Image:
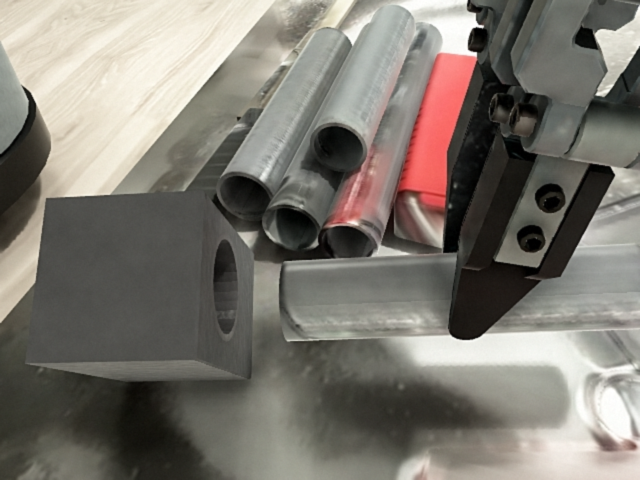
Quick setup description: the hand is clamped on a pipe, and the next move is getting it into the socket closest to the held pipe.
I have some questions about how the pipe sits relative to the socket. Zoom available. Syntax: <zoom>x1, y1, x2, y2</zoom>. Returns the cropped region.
<zoom>160, 140, 490, 470</zoom>
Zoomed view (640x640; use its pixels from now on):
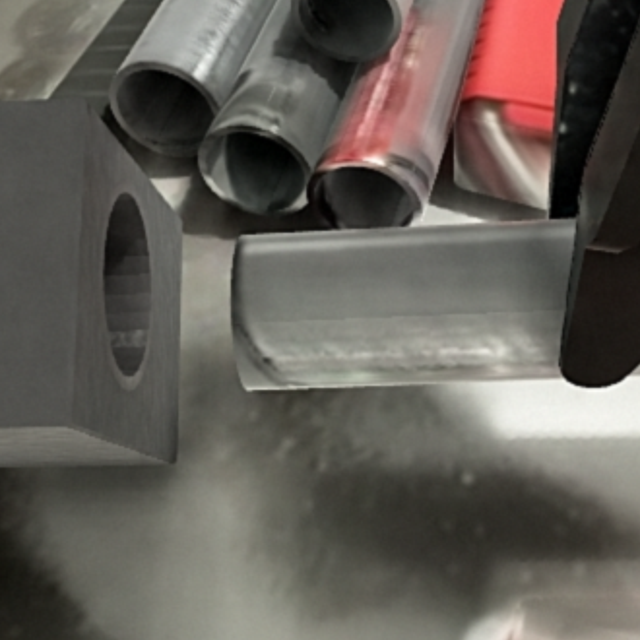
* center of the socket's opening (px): [128, 284]
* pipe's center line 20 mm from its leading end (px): [386, 306]
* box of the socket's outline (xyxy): [103, 193, 150, 377]
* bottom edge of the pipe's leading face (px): [249, 389]
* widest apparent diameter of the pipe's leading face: 154 px
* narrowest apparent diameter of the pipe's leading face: 29 px
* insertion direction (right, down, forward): [-0.99, 0.04, 0.11]
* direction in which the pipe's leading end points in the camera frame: [-0.99, 0.05, 0.13]
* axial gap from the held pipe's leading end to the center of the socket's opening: 16 mm
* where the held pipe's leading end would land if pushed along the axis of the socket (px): [137, 315]

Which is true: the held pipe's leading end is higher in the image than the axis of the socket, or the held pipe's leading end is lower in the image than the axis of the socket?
lower

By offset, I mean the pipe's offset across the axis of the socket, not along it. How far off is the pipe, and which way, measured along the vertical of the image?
4 mm toward the bottom

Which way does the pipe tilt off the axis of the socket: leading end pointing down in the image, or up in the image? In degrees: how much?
1° down

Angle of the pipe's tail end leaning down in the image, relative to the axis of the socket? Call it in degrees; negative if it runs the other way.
-1

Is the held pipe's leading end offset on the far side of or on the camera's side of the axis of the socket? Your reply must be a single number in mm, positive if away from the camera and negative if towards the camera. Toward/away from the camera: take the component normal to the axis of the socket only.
4

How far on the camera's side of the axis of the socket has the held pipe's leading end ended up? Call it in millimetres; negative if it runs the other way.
-4
